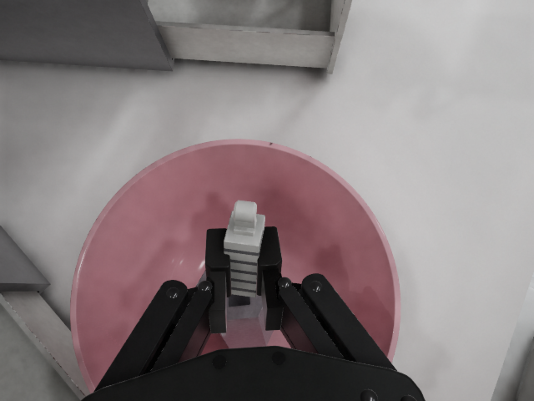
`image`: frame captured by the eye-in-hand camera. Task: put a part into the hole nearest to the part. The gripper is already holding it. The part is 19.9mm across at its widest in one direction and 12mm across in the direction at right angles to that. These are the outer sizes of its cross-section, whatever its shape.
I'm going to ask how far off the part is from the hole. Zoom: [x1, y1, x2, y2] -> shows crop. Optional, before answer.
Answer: [160, 120, 420, 380]
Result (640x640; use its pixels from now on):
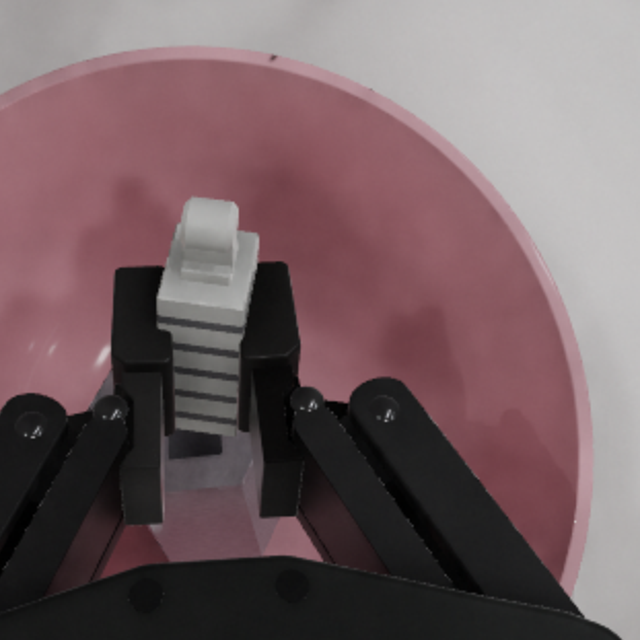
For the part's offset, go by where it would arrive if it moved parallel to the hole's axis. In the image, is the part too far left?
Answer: No
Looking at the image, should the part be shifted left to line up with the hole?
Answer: Yes
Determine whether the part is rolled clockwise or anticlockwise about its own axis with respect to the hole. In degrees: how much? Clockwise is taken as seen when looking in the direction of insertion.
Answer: clockwise, 12 deg
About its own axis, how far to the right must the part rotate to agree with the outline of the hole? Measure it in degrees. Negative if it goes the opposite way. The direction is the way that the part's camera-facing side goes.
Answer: 12
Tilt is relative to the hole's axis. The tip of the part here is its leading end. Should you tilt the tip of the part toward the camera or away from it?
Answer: away
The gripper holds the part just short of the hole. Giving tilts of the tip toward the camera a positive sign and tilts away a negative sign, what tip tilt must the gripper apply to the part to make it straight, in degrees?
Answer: -7°
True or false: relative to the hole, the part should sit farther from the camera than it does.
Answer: True
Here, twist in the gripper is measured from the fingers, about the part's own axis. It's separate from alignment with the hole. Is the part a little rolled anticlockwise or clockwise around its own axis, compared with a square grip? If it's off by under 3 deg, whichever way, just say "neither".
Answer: clockwise
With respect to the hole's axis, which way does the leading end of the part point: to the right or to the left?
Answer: left
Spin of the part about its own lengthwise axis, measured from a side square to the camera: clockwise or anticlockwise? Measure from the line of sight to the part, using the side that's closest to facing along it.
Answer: clockwise
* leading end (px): [208, 377]
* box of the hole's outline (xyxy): [148, 350, 222, 461]
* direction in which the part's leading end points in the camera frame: [-0.04, 0.69, 0.73]
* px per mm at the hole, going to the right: 5.2
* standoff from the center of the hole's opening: 36.2 mm
